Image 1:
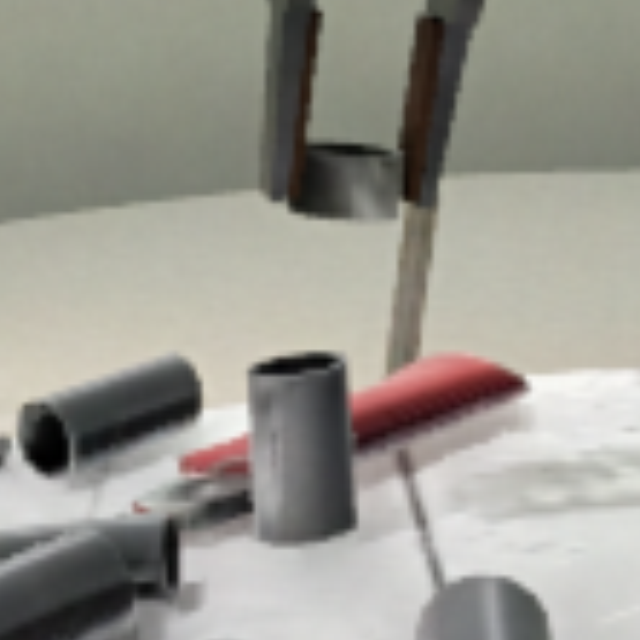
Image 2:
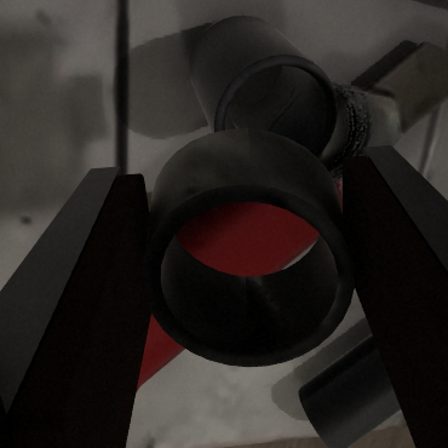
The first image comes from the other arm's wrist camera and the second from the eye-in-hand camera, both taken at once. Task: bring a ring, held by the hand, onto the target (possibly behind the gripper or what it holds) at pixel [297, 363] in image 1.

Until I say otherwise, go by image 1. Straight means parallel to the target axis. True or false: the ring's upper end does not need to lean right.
true
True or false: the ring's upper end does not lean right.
false
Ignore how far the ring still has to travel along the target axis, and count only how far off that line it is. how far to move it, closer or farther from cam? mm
closer, 2.1 mm
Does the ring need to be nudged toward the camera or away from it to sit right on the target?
Toward it
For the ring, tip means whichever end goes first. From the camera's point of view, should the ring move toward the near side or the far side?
Toward the near side.
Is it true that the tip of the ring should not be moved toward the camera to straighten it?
Yes
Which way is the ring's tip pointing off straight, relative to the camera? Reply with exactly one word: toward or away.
toward
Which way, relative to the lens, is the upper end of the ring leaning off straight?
Away from the lens
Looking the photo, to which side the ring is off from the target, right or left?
Right
